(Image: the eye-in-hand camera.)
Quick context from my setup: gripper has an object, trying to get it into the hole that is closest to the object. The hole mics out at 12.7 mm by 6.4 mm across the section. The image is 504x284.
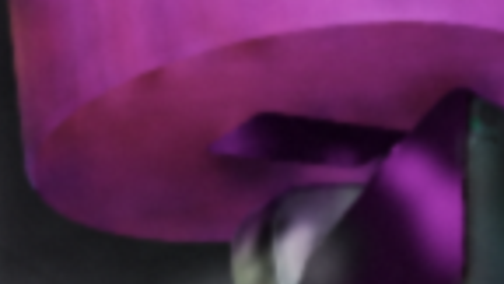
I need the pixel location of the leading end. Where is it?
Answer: (314, 191)

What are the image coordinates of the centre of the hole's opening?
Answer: (311, 141)

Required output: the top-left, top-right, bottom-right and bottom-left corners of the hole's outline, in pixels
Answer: (200, 151), (260, 110), (417, 132), (357, 170)

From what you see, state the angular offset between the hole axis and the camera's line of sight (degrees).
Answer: 69

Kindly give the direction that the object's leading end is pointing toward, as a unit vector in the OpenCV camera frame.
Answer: [-0.20, -0.92, 0.33]

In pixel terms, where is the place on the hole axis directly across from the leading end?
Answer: (313, 158)

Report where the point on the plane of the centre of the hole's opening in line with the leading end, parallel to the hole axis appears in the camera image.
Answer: (311, 174)

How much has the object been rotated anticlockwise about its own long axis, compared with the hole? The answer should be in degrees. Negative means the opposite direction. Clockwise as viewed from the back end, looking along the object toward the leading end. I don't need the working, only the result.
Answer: 10

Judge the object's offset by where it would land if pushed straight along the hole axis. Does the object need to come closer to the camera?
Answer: Yes.

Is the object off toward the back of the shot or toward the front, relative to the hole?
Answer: Toward the back

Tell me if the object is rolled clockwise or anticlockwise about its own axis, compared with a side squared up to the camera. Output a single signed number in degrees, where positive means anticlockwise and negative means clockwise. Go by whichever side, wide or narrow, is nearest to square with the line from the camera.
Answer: -31

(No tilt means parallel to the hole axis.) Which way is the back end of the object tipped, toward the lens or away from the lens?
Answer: Away from the lens

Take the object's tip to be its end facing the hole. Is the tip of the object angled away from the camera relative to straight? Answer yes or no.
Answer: no
